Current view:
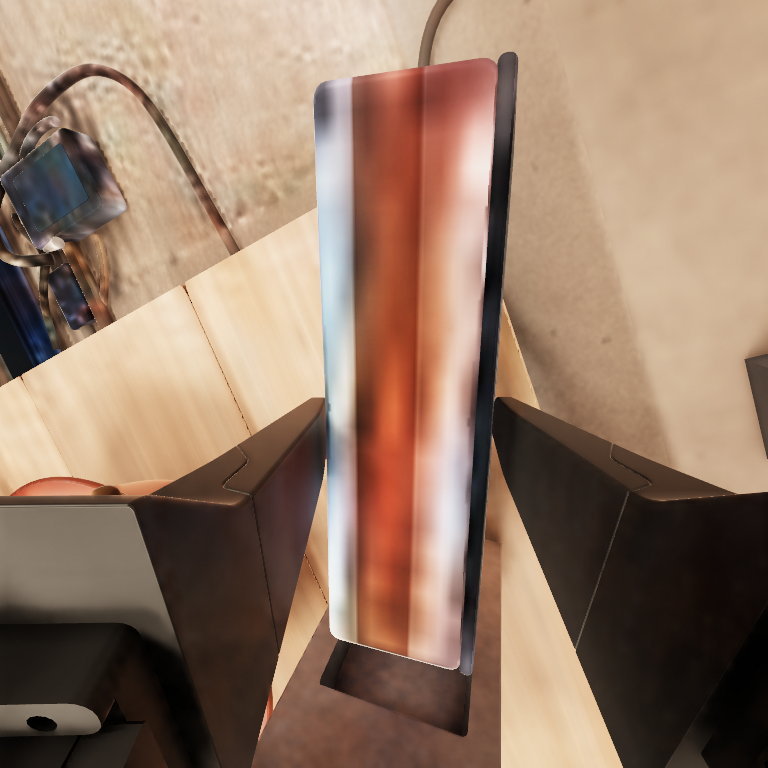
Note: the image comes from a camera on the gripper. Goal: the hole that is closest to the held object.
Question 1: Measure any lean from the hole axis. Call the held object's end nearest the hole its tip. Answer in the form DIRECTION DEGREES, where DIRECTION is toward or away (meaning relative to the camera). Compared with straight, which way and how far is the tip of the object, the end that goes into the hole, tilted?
toward 2
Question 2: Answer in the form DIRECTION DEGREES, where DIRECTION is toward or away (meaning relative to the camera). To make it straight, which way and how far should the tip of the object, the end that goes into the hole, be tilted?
away 2
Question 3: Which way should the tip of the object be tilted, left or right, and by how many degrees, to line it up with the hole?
Left, 5 degrees
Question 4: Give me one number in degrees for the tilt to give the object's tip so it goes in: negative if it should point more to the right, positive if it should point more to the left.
+5°
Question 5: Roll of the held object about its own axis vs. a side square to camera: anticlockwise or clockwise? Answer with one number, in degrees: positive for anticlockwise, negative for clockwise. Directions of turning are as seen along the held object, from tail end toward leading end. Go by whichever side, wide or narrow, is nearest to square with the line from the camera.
-11
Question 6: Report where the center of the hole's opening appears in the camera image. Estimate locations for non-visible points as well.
(410, 627)
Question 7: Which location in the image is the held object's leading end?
(418, 589)
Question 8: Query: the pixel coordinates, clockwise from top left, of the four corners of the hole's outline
(375, 556), (478, 585), (467, 739), (318, 683)
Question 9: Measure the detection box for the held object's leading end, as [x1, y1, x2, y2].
[330, 533, 483, 679]
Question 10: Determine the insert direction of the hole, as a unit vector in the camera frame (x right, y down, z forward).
[-0.08, 0.95, 0.29]
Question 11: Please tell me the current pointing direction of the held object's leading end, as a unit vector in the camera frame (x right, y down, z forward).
[-0.01, 0.97, 0.24]
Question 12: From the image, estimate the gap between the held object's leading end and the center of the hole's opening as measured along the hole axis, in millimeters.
15.9
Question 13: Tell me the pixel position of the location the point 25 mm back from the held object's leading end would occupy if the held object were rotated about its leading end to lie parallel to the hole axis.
(426, 525)
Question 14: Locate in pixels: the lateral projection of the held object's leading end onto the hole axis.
(415, 589)
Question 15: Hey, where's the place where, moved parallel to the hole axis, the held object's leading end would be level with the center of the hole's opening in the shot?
(413, 627)
